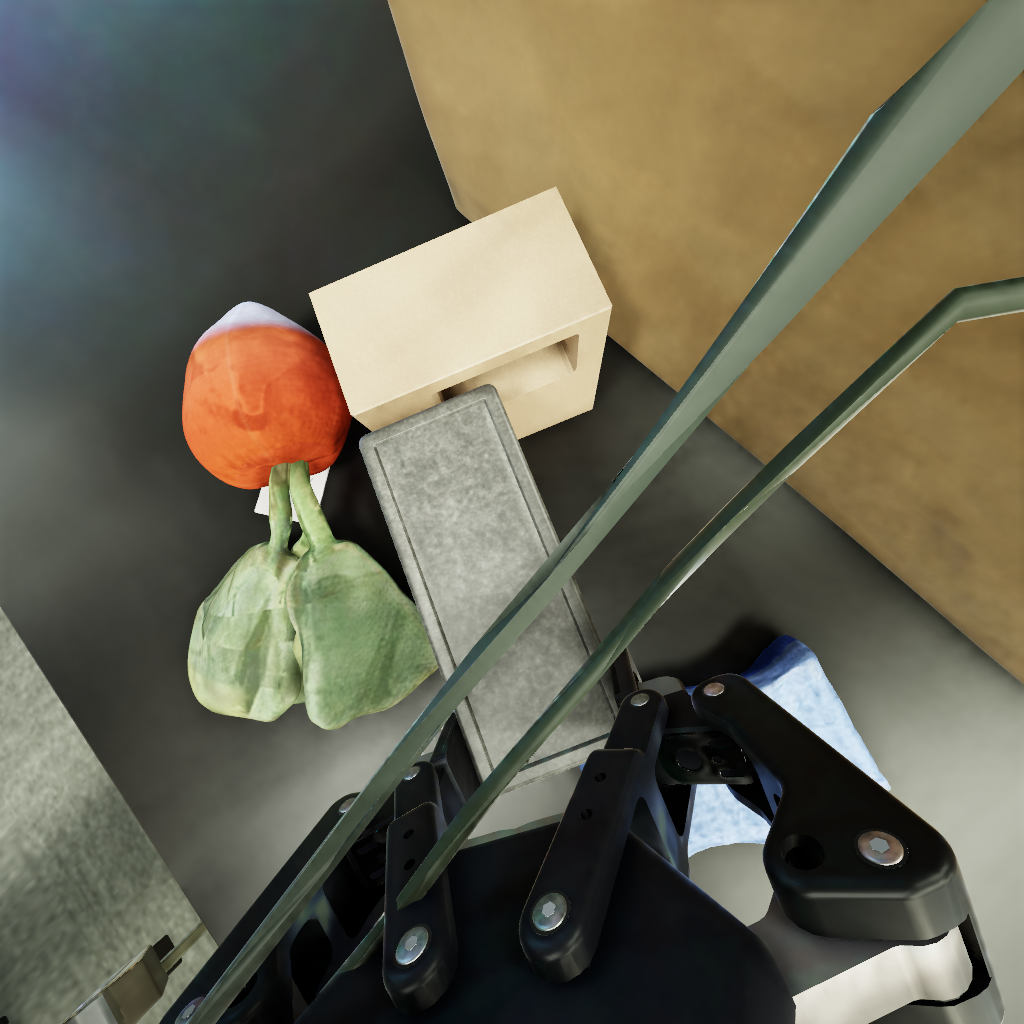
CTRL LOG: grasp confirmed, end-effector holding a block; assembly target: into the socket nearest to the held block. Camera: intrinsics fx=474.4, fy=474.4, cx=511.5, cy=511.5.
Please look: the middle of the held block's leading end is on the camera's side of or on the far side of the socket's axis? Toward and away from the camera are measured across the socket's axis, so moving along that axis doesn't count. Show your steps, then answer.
Leading end at (433, 420), socket at (509, 382)
Gap along the axis ≈ 1.6 mm
Pushed straight in, it lands at (432, 417)
Its miss has a component of 3.6 px away from the camera
Scale that way ≈ 1.1 px/mm
Offset = 3.6 / 1.1 = 3.3 mm
Answer: Far side
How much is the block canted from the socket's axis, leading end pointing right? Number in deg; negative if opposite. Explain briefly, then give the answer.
Leading end at (433, 420)
50 mm back along its center line: (480, 542)
If it were straight, that would be at (479, 542)
The difference has a component of 1.1 px right
At about 2.73 px/mm, that's 1.1 / 2.73 = 0.4 mm
Its tail end leans asin(0.4 / 50) = 0° that way
Answer: 0
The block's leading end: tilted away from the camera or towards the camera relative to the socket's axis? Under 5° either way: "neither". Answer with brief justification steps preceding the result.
If it were straight, the block would be seen about 67° from end-on
It's seen about 68° from end-on
Its tail end leans 68 - 67 = 1° away from the camera, so its leading end points towards the camera
Answer: neither
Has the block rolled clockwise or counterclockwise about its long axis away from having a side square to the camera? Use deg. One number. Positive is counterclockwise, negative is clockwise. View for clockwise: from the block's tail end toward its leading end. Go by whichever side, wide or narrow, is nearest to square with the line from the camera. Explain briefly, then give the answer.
Across its leading end, its midline runs from (371, 447) to (496, 394)
Square to the camera, that would run from (369, 444) to (496, 397)
So it's rolled about 7° counterclockwise
Answer: 7
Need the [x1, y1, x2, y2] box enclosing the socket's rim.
[430, 332, 579, 424]
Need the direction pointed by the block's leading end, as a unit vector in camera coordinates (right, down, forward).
[-0.37, -0.92, 0.14]
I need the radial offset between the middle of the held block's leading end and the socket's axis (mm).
32.2
